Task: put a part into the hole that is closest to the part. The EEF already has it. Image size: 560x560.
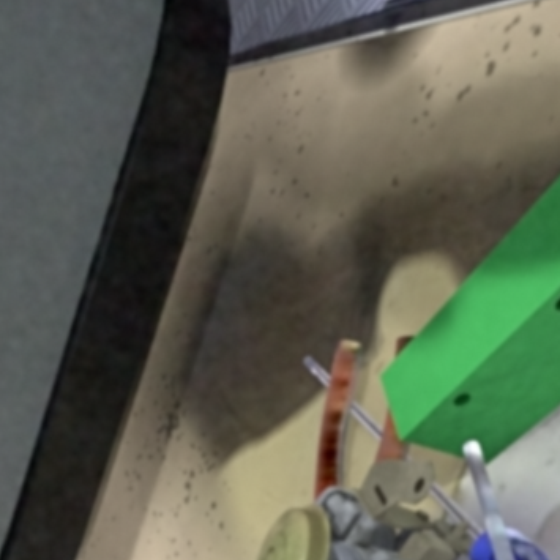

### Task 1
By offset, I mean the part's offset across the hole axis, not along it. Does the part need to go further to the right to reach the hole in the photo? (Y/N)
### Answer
Y
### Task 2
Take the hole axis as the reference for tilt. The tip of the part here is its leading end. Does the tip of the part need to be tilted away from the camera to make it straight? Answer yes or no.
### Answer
no
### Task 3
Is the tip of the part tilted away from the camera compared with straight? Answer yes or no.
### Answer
yes
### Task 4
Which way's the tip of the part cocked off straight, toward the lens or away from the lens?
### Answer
Away
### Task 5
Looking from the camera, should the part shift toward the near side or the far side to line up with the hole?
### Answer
Far side
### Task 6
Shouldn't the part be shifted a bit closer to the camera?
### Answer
No
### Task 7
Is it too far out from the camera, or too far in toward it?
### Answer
Too far in toward the camera, 8.5 mm.
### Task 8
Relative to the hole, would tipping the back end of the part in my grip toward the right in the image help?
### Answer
Yes
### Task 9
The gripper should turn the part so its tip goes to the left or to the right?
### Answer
So the tip goes to the left.
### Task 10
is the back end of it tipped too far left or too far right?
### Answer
left
